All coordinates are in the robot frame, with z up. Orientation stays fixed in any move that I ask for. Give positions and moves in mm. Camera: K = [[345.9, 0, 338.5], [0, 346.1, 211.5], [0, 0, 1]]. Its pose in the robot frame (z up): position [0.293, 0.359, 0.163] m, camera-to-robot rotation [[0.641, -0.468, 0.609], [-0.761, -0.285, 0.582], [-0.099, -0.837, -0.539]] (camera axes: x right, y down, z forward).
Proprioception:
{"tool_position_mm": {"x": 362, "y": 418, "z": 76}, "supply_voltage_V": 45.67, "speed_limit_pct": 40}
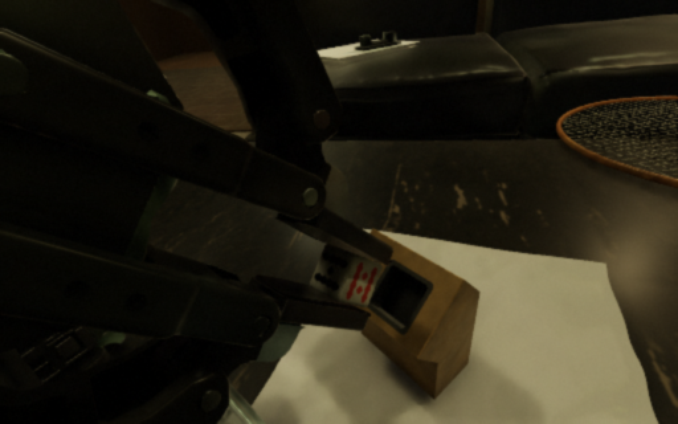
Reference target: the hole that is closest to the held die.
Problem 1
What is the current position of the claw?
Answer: {"x": 362, "y": 418, "z": 76}
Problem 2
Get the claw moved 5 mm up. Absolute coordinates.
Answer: {"x": 362, "y": 418, "z": 81}
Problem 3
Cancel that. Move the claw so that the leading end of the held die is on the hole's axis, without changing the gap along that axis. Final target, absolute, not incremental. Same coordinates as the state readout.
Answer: {"x": 362, "y": 417, "z": 77}
